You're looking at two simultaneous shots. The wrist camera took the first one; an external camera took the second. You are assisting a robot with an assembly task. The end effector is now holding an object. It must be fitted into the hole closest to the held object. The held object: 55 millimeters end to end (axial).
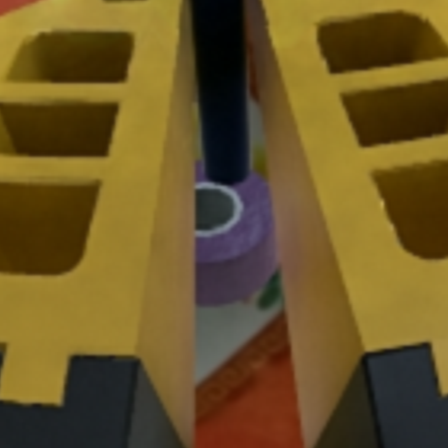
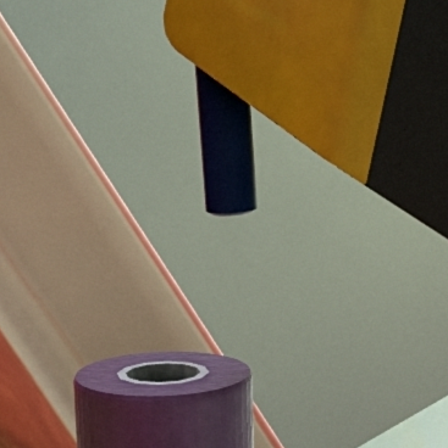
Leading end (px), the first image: (227, 171)
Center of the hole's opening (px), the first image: (205, 208)
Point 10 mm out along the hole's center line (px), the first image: (200, 172)
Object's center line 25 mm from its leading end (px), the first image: (219, 38)
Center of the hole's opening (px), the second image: (163, 372)
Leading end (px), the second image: (231, 213)
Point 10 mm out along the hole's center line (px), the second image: (160, 300)
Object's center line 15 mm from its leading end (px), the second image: (223, 101)
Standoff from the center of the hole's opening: 20.9 mm
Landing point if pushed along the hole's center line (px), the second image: (235, 363)
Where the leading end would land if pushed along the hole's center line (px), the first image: (235, 250)
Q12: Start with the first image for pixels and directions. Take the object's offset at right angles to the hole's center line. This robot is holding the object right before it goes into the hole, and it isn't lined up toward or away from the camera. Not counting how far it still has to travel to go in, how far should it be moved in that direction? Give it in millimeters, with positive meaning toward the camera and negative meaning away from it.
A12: -9.8 mm
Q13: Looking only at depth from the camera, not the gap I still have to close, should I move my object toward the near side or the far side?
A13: Toward the far side.
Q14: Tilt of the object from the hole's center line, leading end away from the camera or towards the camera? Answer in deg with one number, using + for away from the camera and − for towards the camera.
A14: -3
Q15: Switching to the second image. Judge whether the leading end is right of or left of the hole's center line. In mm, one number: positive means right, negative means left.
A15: 9.9
